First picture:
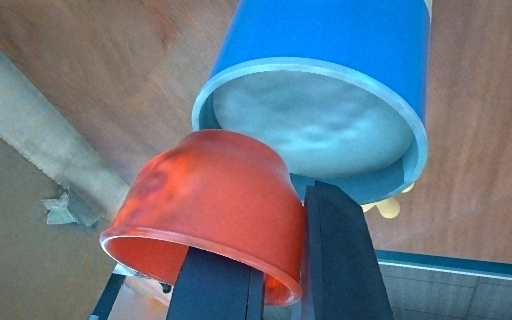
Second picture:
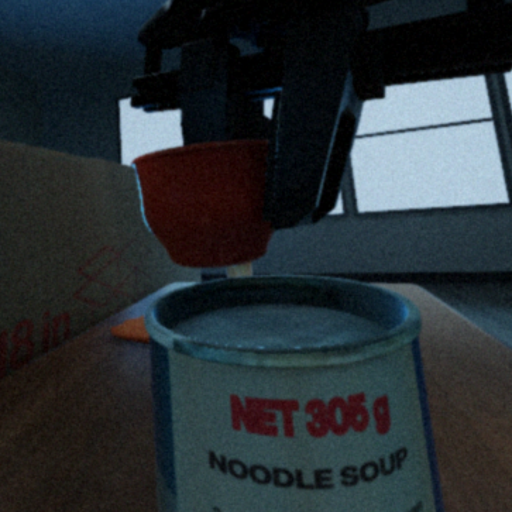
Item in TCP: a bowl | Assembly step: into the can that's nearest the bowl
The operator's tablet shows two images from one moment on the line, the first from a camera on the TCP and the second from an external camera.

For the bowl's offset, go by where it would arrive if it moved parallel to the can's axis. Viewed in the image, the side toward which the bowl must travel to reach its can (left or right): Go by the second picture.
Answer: Right
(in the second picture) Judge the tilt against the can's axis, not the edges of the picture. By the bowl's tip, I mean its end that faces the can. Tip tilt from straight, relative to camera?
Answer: 3° away from the camera.
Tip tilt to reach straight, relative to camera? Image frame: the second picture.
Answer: 3° toward the camera.
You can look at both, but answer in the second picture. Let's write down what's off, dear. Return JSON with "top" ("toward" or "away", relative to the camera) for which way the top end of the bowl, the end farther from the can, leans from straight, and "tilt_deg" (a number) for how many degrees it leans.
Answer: {"top": "toward", "tilt_deg": 3}
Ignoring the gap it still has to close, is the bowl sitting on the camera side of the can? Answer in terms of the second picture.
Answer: No
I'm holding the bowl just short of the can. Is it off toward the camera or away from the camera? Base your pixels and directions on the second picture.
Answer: It's off away from the camera.
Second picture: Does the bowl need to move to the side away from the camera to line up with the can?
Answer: No
